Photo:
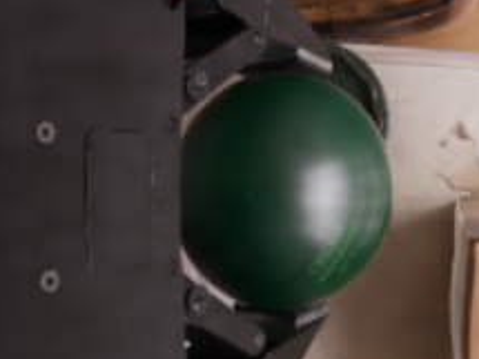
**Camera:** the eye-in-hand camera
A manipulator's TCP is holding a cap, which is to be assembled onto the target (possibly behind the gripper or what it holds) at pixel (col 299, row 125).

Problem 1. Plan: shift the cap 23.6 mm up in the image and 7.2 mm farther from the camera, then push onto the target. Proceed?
Not yet. Swing the cap's tail end 3° down in the image and 2° farther from the camera, pivoting on its leading end. Then make that move, and push it straight on.
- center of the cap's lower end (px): (278, 191)
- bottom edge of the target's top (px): (298, 209)
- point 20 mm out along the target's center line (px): (284, 122)
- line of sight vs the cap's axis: 17°

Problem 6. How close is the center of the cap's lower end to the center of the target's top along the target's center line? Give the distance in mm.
Unclear from this far: probably 37 to 59 mm. A closer look would help.
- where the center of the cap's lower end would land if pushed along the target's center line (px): (314, 182)
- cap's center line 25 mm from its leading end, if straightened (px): (250, 198)
